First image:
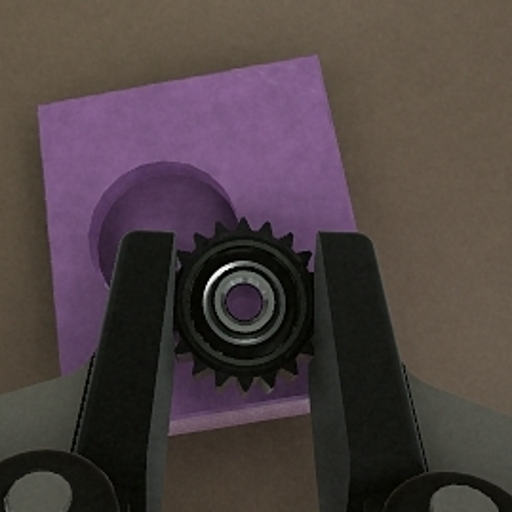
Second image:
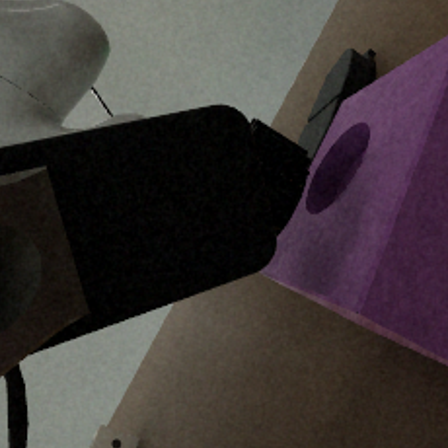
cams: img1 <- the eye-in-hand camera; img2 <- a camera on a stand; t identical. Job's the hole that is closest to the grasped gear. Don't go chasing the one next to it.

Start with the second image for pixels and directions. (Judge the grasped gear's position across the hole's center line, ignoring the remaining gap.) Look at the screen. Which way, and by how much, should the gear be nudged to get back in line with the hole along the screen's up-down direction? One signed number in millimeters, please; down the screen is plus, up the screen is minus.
-11.2 mm

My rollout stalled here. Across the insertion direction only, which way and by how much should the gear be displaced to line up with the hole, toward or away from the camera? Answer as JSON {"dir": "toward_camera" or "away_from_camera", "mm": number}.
{"dir": "away_from_camera", "mm": 13.5}

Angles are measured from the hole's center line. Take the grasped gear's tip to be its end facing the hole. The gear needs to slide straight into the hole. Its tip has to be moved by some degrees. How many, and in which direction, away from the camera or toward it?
5 degrees, toward the camera.

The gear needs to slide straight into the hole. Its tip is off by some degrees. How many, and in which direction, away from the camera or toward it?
5 degrees, away from the camera.
